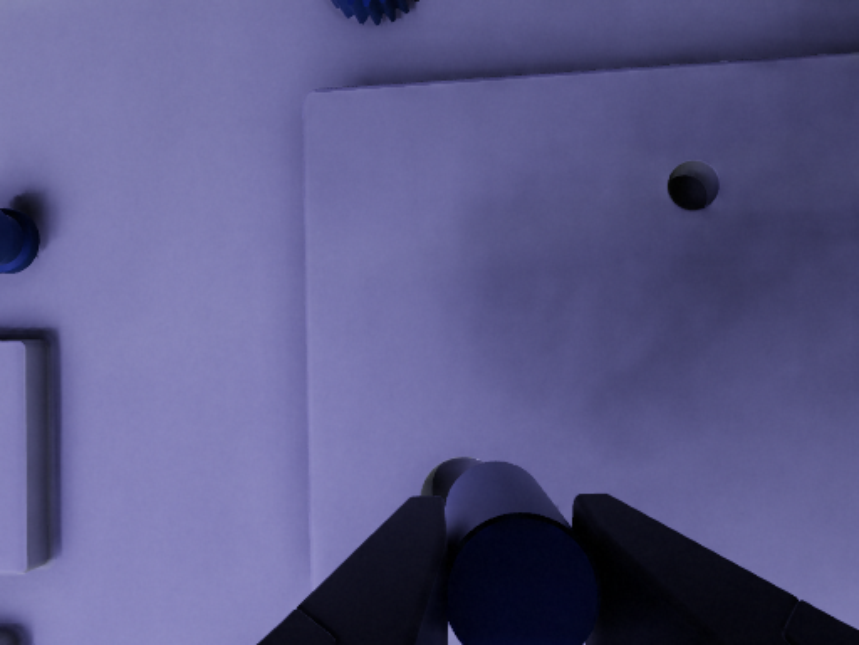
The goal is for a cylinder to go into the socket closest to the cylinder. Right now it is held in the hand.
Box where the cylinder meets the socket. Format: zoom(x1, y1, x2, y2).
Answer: zoom(330, 285, 690, 645)
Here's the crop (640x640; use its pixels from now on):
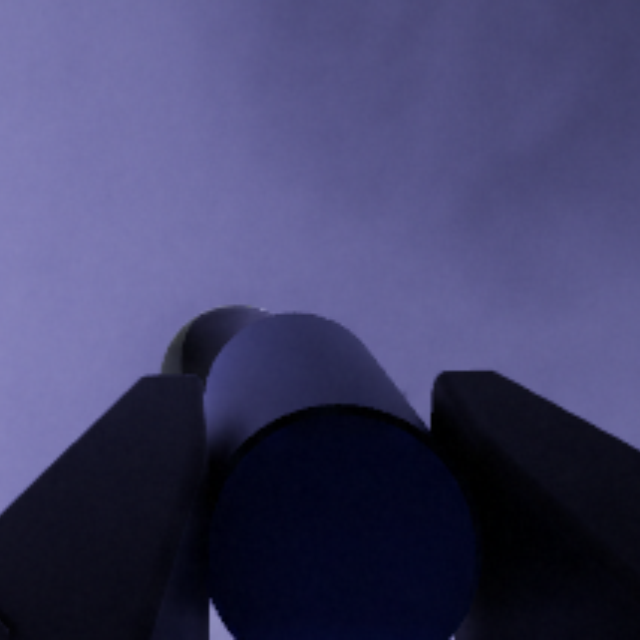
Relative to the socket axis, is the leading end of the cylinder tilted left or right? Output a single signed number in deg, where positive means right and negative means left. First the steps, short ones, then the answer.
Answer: Leading end at (295, 403)
30 mm back along its center line: (319, 475)
If it were straight, that would be at (258, 486)
The difference has a component of 60.9 px right
At about 14.44 px/mm, that's 60.9 / 14.44 = 4.2 mm
Its tail end leans asin(4.2 / 30) = 8° that way, so its leading end points left
So: -8
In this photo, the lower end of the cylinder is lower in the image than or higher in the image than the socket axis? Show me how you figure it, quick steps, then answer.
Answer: Leading end at (295, 403), socket at (238, 385)
Gap along the axis ≈ 28.4 mm
Pushed straight in, it lands at (317, 351)
Its miss has a component of 35.4 px up in the image
Scale that way ≈ 9.41 px/mm
Offset = 35.4 / 9.41 = 3.8 mm
So: higher
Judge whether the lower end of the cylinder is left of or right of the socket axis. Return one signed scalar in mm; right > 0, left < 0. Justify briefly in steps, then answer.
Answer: Leading end at (295, 403), socket at (238, 385)
Gap along the axis ≈ 28.4 mm
Pushed straight in, it lands at (317, 351)
Its miss has a component of 79.9 px right
Scale that way ≈ 9.35 px/mm
Offset = 79.9 / 9.35 = 8.5 mm
So: 8.5
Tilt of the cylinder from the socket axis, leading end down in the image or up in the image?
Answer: down
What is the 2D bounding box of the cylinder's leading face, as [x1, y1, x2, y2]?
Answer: [204, 312, 385, 494]
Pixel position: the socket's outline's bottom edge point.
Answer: (238, 464)
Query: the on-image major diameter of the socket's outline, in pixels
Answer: 159 px
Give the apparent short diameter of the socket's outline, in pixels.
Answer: 153 px
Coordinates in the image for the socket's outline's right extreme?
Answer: (317, 387)
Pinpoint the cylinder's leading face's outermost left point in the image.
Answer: (204, 402)
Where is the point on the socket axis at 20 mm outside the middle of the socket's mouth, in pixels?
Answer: (212, 423)
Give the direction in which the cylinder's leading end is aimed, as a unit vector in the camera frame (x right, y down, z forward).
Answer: [0.02, 0.05, 1.00]
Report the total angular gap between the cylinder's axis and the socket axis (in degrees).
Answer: 8°
